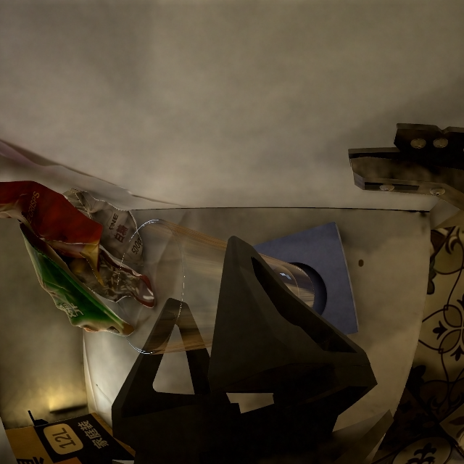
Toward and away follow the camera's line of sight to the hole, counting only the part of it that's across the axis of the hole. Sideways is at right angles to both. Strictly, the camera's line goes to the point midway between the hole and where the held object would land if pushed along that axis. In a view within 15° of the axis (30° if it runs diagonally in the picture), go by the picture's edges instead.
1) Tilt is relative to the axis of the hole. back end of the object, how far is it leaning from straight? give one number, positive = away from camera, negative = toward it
+7°
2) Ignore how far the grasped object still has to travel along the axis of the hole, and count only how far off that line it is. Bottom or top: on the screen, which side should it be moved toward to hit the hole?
bottom
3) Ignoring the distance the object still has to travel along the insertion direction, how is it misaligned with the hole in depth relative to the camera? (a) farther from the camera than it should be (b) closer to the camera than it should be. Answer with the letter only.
a
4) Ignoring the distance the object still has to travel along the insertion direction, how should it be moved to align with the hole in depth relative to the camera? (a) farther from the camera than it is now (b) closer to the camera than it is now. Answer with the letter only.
b
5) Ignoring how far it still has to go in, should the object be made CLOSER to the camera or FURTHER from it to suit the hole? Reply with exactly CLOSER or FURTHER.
CLOSER
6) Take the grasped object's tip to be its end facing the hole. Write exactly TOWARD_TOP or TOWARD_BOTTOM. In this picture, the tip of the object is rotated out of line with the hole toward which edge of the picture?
TOWARD_BOTTOM
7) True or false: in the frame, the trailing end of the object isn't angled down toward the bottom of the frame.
True
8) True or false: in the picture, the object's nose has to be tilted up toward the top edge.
True
